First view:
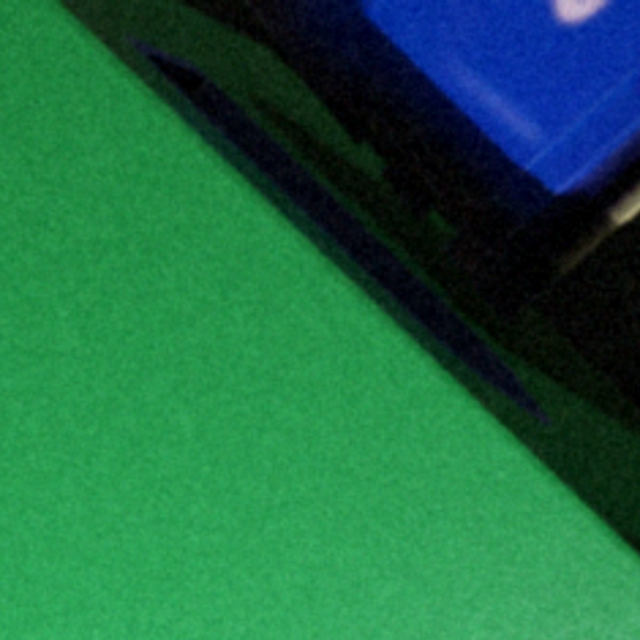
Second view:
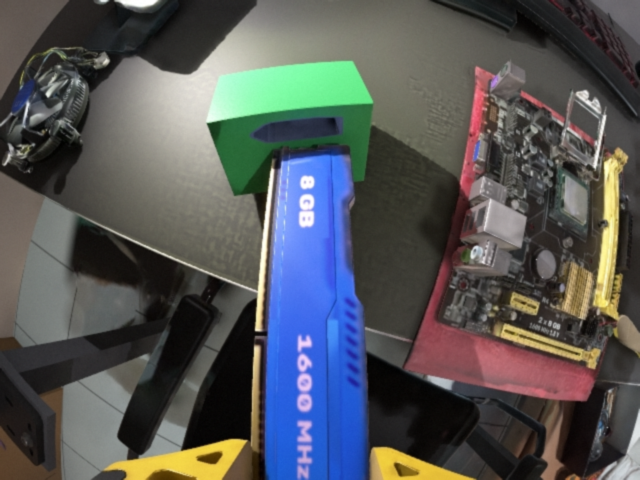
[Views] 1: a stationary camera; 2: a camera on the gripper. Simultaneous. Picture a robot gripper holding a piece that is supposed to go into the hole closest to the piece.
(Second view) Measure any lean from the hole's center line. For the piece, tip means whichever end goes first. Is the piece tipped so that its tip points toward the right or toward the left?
Its tip points toward the right.

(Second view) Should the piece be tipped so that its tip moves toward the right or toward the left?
Its tip should move toward the left.

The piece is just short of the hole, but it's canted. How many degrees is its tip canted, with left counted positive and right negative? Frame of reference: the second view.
-6.7°

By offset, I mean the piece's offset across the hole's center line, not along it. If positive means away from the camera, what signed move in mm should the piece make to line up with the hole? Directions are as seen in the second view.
-9 mm

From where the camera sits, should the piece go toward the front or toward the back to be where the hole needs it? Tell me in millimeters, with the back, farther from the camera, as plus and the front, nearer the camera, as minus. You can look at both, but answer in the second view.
-9 mm

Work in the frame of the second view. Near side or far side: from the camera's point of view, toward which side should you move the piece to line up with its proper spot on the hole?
Near side

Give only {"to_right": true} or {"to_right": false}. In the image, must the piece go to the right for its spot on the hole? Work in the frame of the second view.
{"to_right": false}
